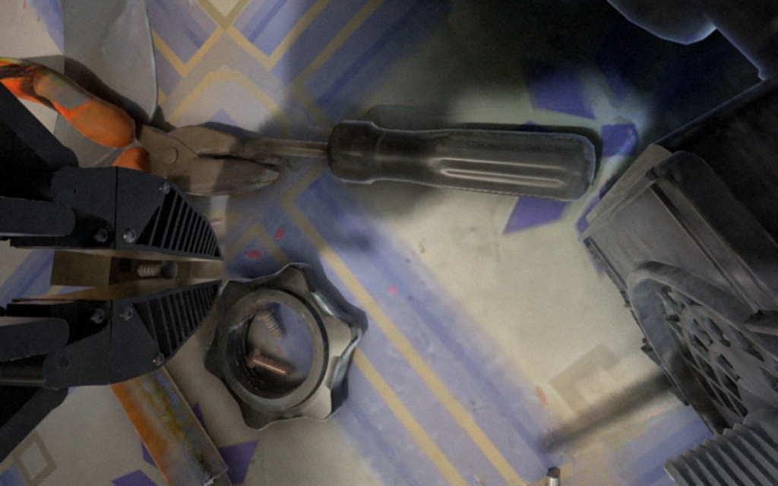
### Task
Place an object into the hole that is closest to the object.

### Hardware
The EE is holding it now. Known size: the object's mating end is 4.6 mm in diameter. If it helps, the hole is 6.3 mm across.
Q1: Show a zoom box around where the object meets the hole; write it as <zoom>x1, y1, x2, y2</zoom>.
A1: <zoom>100, 220, 200, 320</zoom>
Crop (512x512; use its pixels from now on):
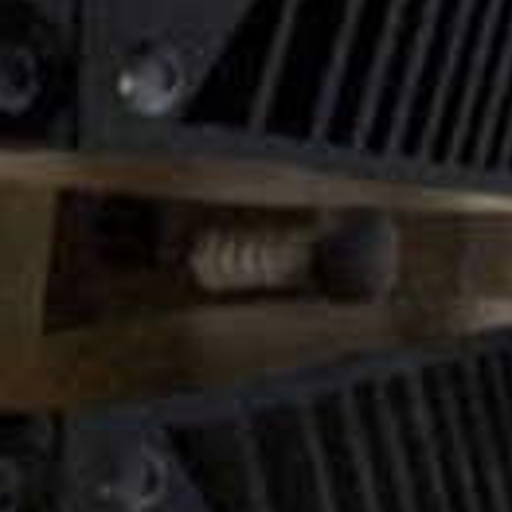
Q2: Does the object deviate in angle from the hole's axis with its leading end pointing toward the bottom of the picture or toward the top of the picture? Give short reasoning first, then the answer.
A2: Leading end at [192, 260]
10 mm back along its center line: [306, 255]
If it were straight, that would be at [297, 262]
The difference has a component of 7.8 px toward the top of the picture
At about 13.18 px/mm, that's 7.8 / 13.18 = 0.6 mm
Its rear end leans asin(0.6 / 10) = 3° that way, so its leading end points toward the bottom of the picture
Answer: down
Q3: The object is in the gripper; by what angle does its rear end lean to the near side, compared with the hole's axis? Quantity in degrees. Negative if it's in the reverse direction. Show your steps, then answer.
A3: Leading end at [192, 260]
10 mm back along its center line: [306, 255]
If it were straight, that would be at [297, 262]
The difference has a component of 9.5 px to the far side
At about 10.17 px/mm, that's 9.5 / 10.17 = 0.9 mm
Its rear end leans asin(0.9 / 10) = 5° that way, so its leading end points to the near side
Answer: -5
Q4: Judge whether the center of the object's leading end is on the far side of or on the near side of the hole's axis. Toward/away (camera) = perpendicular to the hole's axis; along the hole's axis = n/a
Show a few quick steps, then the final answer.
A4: Leading end at [192, 260], hole at [129, 232]
Gap along the axis ≈ 1.0 mm
Pushed straight in, it lands at [182, 260]
Its miss has a component of 53.7 px to the far side
Scale that way ≈ 10.94 px/mm
Offset = 53.7 / 10.94 = 4.9 mm
Answer: far side
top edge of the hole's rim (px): [132, 190]
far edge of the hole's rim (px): [164, 233]
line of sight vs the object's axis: 50°
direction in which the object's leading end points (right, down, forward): [-0.98, 0.05, 0.19]
